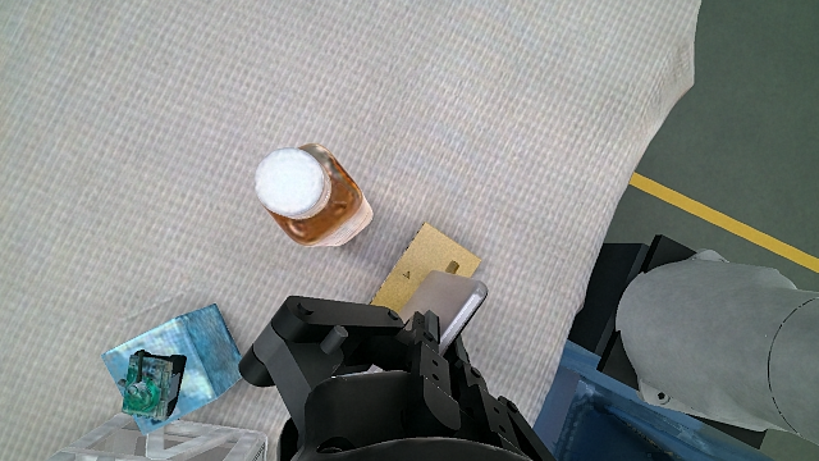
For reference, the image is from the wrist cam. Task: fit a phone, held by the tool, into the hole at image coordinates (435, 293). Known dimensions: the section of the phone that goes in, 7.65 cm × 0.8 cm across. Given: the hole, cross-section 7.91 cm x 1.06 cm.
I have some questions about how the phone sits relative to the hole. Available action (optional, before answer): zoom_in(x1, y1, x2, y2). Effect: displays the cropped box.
zoom_in(350, 240, 530, 420)
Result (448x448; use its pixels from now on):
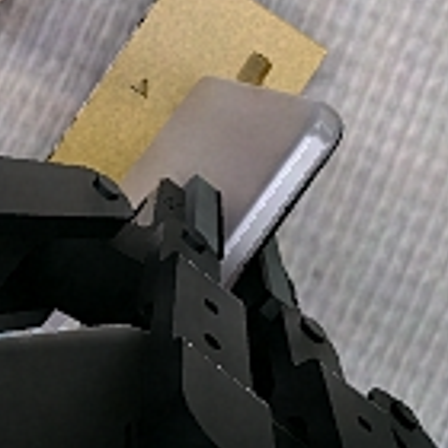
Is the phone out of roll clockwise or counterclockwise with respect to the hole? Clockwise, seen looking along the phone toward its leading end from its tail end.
clockwise
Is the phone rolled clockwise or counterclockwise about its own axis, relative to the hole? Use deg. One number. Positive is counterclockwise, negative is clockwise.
-4
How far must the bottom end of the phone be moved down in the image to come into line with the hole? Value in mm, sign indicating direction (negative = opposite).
-4.3
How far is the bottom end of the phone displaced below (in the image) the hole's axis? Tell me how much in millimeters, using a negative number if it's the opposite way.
4.3
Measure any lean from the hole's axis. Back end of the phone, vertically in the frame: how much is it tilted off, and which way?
3°, up
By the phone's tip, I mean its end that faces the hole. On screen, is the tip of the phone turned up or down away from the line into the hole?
down
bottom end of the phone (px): (151, 156)
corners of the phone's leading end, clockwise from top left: (197, 80), (212, 91), (104, 235), (89, 223)
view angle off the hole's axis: 11°
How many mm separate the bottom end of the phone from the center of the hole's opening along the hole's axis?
Can't tell exactly when looking along the axis: probably 0 to 37 mm. A side view would help.
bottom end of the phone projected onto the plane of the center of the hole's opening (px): (147, 145)
